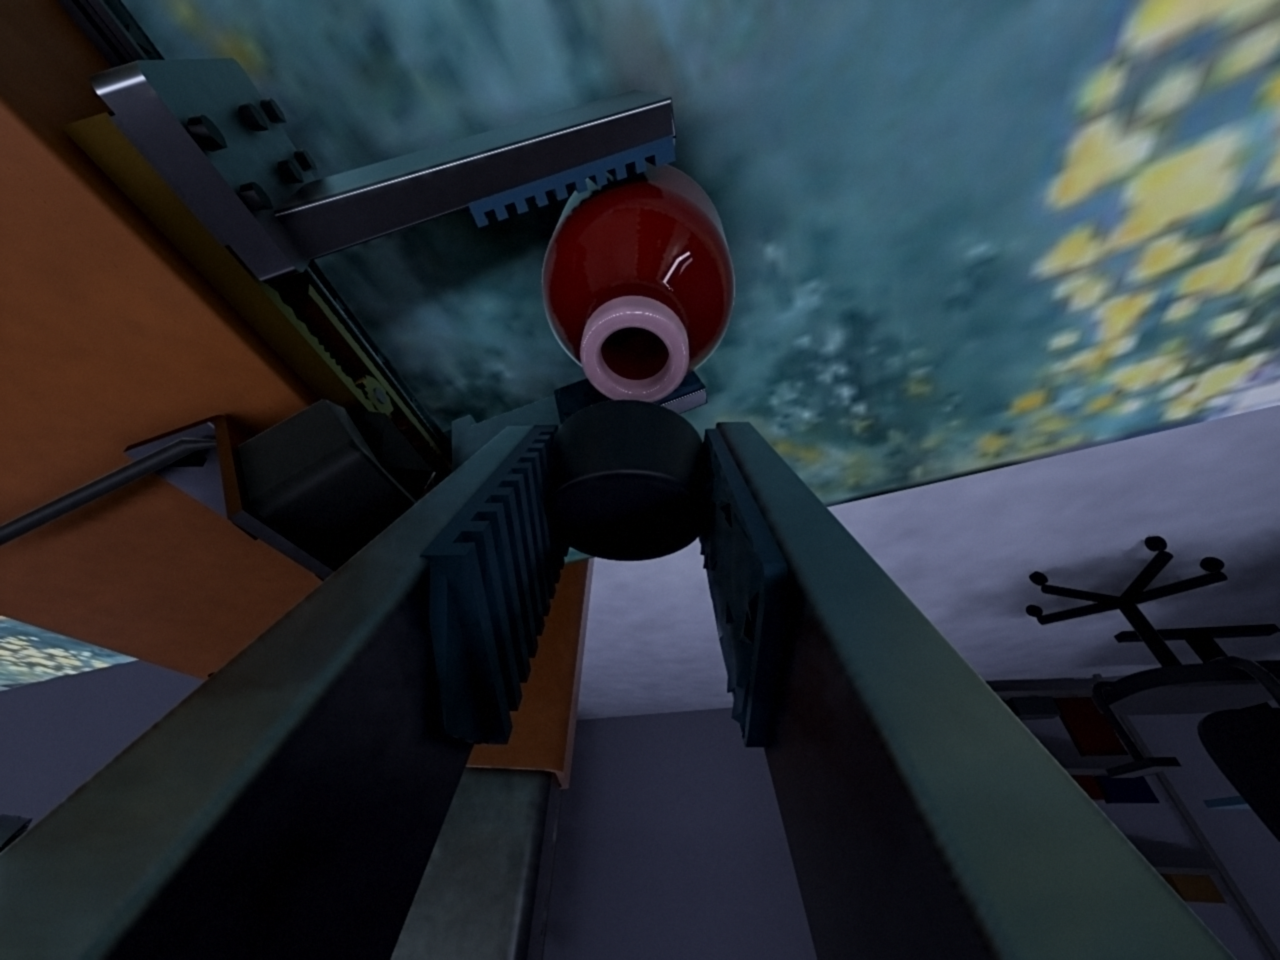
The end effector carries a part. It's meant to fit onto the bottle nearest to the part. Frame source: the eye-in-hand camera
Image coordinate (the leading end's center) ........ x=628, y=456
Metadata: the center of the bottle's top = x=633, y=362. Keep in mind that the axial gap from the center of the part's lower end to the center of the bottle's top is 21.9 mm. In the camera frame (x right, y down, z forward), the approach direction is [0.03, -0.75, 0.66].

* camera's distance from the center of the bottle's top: 8.8 cm
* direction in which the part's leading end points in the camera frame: [0.01, -0.78, 0.63]
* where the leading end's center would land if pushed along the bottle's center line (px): x=633, y=380

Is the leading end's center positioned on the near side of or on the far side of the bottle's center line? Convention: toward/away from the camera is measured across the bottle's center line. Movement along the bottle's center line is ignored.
far side

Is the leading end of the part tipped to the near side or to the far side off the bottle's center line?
near side
